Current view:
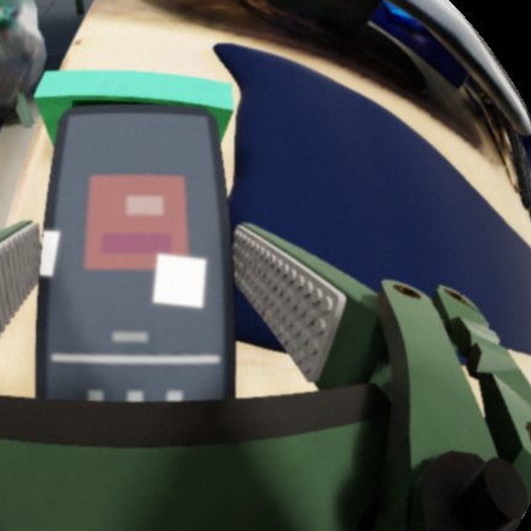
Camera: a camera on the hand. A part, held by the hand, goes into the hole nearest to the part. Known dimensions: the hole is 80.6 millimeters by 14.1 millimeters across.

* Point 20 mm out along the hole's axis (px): [134, 133]
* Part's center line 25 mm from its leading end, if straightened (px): [131, 145]

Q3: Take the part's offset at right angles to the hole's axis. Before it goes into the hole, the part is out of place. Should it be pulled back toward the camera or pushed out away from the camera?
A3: Pushed out
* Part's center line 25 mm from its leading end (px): [137, 146]
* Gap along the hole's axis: 24.2 mm

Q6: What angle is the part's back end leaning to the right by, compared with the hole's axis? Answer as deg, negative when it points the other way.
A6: 6

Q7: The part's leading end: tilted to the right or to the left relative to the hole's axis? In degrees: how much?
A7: 6 degrees left
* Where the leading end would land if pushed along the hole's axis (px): [143, 79]
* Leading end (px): [138, 108]
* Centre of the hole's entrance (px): [138, 110]
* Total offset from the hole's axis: 25.4 mm
